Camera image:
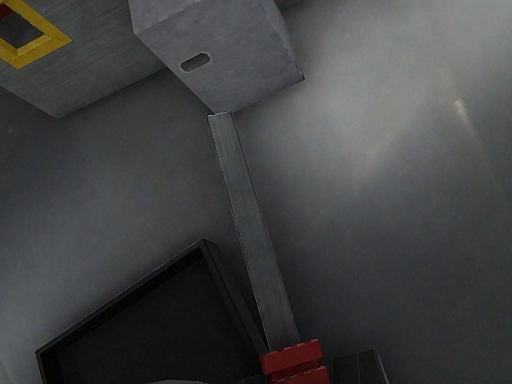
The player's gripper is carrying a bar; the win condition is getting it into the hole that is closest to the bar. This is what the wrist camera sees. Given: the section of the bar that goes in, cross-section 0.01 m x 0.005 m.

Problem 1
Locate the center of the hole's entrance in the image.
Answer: (195,62)
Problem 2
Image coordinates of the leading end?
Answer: (218,114)
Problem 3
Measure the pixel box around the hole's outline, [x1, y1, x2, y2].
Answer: [180, 53, 210, 71]
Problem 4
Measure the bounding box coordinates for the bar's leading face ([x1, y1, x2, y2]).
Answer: [205, 109, 231, 120]
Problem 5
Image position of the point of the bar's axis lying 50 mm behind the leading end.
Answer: (255,241)
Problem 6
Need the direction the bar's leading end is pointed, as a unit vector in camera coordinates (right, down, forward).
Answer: [-0.27, -0.91, 0.30]
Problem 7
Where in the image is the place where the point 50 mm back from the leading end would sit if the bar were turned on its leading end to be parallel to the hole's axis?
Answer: (249,238)
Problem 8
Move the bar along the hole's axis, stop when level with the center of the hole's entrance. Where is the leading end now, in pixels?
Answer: (206,64)
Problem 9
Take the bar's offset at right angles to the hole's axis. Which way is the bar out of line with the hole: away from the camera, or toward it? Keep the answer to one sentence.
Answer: It is out of line away from the camera.
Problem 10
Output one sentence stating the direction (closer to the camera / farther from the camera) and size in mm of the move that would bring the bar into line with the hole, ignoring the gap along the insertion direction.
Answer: Move it 3 mm closer to the camera.
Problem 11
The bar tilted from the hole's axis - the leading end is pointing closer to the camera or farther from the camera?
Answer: closer
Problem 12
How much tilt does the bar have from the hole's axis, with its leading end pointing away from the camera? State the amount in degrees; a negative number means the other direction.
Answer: -7
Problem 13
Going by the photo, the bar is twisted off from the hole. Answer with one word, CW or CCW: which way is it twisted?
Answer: CW
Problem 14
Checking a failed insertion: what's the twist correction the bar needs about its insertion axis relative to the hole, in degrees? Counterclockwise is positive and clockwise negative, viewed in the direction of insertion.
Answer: 23°
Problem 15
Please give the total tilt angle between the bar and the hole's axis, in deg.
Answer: 7°
